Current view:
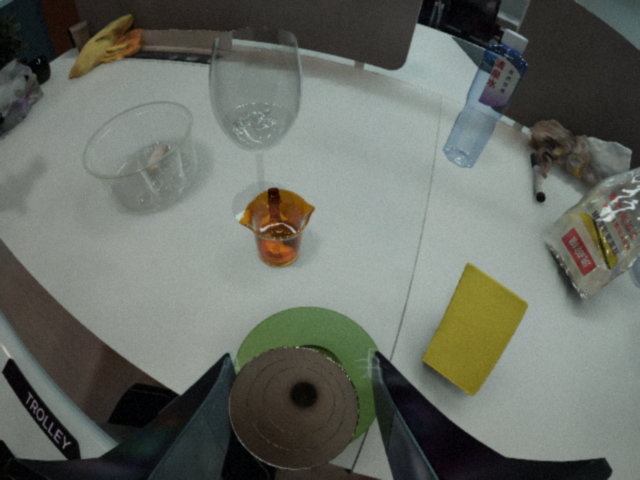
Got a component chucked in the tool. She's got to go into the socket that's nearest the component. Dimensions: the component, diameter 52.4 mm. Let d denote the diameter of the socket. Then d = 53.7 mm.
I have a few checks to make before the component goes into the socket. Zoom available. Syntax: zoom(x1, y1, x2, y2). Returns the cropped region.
zoom(220, 250, 450, 480)
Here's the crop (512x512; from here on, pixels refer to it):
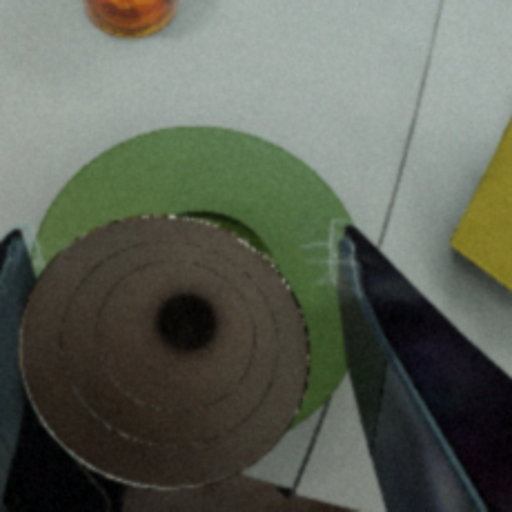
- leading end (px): x=204, y=295
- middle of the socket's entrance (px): x=200, y=285
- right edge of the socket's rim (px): x=279, y=285
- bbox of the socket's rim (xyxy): [121, 210, 278, 361]
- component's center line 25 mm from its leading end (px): x=199, y=302
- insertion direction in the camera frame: [-0.09, 0.55, 0.83]
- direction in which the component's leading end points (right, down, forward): [0.02, 0.39, 0.92]

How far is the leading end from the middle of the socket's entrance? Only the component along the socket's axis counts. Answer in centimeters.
Can't tell exactly when looking along the axis: about 0.1 to 2.5 cm. A look from the side would settle it.
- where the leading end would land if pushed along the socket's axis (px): x=202, y=297

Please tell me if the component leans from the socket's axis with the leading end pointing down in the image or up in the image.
up

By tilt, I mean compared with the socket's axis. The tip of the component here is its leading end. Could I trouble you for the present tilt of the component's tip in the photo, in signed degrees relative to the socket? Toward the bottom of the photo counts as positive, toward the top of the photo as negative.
-10°

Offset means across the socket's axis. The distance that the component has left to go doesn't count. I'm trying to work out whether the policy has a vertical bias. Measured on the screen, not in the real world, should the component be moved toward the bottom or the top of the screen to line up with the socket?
Top

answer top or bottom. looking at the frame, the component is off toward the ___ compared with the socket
bottom
